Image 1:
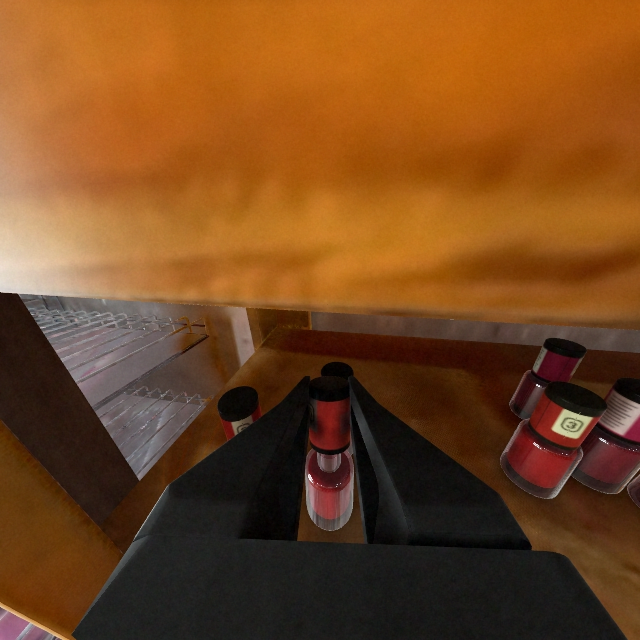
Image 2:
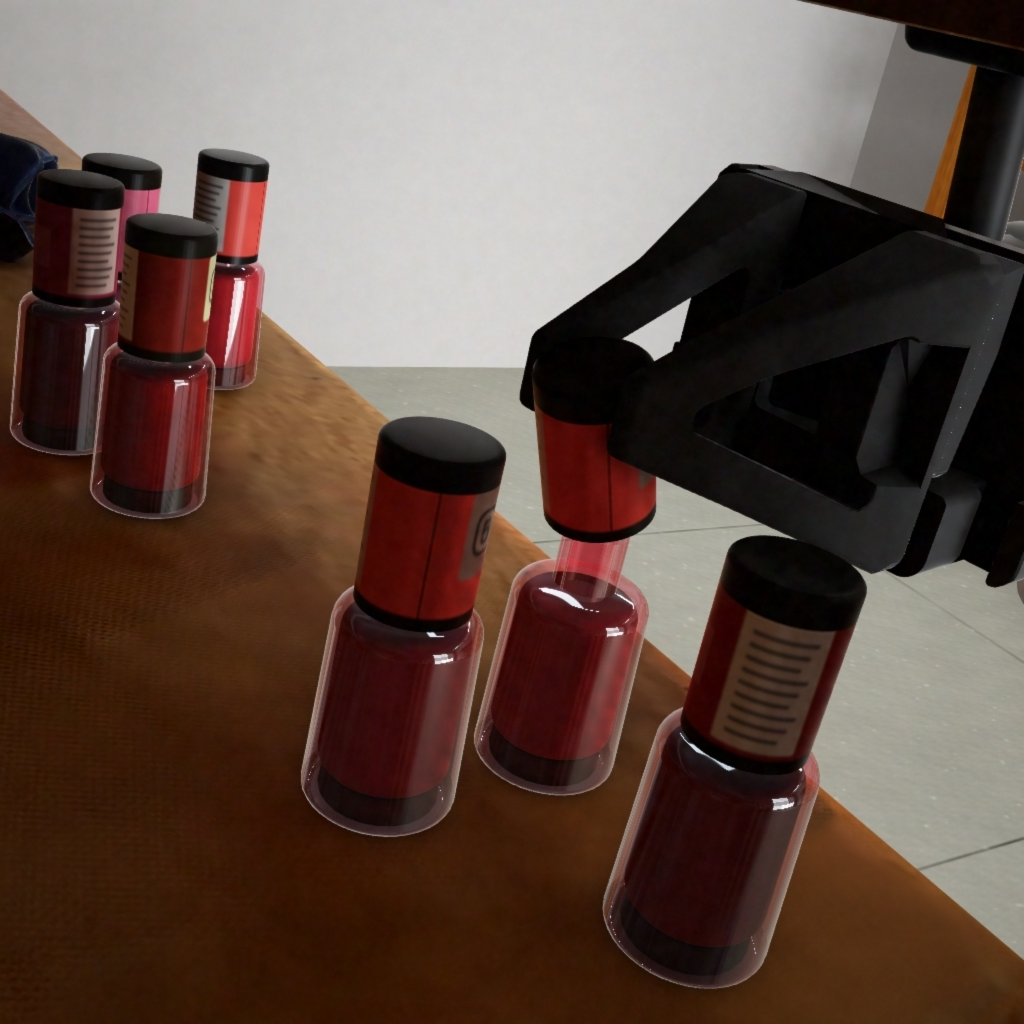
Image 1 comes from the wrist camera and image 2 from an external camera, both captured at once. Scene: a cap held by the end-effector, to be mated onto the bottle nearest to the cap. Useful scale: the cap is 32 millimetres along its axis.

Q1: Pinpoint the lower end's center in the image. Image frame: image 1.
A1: (329, 440)
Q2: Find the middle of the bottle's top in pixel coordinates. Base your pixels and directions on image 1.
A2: (328, 446)
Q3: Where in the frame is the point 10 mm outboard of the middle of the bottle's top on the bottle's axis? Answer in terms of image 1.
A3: (328, 434)
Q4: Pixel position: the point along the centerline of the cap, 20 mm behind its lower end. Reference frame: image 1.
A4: (329, 404)
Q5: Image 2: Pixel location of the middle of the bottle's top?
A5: (597, 529)
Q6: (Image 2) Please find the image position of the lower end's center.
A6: (599, 507)
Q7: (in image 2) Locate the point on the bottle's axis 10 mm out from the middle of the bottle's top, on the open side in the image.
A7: (609, 482)
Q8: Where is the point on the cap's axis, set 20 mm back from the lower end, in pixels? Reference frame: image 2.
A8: (595, 420)
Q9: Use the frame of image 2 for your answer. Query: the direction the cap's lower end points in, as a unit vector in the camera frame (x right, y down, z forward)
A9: [0.08, 0.79, 0.60]
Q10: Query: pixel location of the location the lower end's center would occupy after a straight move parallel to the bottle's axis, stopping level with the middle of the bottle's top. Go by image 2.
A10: (594, 528)
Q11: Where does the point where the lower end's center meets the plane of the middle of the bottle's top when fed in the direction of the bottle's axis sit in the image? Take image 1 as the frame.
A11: (329, 446)
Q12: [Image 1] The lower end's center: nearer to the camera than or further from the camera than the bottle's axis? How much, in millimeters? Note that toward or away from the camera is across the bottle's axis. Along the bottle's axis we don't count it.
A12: 0 mm
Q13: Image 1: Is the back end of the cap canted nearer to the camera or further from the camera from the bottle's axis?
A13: Further
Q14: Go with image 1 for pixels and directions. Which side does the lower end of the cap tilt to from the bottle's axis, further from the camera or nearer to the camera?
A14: Nearer
